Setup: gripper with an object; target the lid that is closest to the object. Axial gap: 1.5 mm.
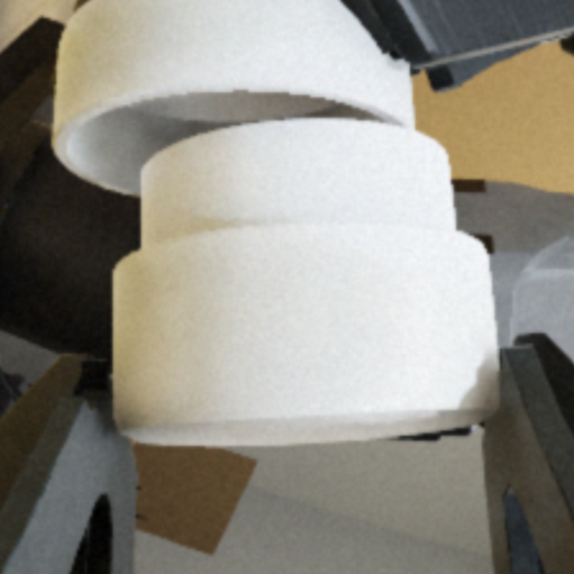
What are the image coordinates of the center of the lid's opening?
(234, 155)
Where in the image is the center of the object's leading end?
(295, 176)
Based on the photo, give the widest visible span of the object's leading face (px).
307 px
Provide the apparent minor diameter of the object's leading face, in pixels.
99 px
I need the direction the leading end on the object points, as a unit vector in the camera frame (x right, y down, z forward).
[-0.05, -0.91, 0.41]
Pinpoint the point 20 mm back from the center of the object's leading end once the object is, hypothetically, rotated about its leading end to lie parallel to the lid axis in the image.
(302, 389)
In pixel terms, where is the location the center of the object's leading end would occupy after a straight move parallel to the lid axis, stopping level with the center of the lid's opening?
(294, 161)
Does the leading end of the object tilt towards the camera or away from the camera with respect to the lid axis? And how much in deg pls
away, 1°
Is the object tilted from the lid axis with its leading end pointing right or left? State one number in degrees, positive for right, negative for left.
-1
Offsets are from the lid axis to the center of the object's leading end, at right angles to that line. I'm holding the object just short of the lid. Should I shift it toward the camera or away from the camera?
I should shift it toward the camera.
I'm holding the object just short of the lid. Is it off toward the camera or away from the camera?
It's off away from the camera.
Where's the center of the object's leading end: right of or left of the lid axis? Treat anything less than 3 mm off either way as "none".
right
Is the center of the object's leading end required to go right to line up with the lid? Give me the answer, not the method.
no
